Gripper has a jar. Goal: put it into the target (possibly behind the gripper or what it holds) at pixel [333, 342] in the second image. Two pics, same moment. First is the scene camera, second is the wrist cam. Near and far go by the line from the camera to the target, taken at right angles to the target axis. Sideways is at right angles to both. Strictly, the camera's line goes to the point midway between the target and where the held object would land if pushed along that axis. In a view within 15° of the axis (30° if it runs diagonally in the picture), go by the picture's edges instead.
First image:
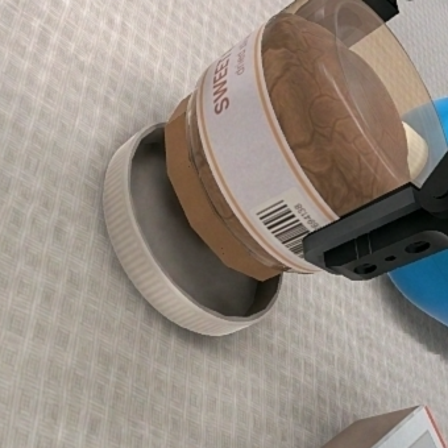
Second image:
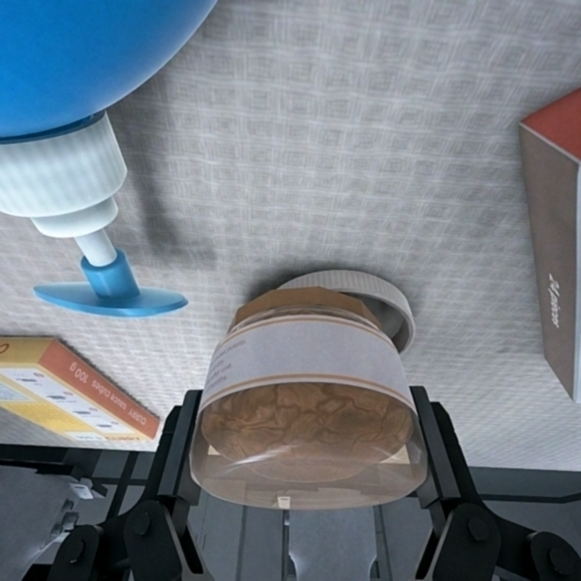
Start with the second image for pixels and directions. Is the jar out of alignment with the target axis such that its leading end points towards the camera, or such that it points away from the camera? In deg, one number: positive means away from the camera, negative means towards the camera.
+3
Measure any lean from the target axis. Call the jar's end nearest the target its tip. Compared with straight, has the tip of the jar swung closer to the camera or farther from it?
farther
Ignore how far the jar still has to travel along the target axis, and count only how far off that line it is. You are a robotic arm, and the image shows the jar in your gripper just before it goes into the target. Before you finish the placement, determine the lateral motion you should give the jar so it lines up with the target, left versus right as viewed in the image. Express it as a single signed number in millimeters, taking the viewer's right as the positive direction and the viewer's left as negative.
+15.3 mm
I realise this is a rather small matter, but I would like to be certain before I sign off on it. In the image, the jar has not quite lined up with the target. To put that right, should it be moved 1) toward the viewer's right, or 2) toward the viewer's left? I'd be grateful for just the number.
1
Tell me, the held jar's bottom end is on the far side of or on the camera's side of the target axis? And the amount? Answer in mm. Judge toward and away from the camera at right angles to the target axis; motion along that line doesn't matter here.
Camera's side, 9.4 mm
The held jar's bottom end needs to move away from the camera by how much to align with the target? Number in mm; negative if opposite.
+9.4
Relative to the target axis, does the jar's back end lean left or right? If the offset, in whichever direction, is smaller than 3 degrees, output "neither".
neither
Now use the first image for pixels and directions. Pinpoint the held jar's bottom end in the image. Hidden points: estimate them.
(234, 187)
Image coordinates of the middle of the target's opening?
(211, 218)
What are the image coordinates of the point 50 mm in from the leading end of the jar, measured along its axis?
(355, 117)
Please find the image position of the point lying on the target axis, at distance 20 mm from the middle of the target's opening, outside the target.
(253, 193)
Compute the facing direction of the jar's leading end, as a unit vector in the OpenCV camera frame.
[-0.62, 0.31, 0.72]
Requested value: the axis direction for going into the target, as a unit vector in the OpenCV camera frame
[-0.59, 0.33, 0.74]
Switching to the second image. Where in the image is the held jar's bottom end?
(303, 340)
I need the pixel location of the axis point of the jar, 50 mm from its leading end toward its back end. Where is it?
(305, 449)
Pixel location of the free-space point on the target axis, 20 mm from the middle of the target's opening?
(336, 377)
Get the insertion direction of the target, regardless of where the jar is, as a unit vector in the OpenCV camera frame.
[0.02, -0.73, 0.68]
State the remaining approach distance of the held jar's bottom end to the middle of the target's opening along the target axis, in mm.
4.5 mm
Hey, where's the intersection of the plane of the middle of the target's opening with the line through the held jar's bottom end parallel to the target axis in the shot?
(303, 333)
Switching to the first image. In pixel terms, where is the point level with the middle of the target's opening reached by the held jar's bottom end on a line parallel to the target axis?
(226, 193)
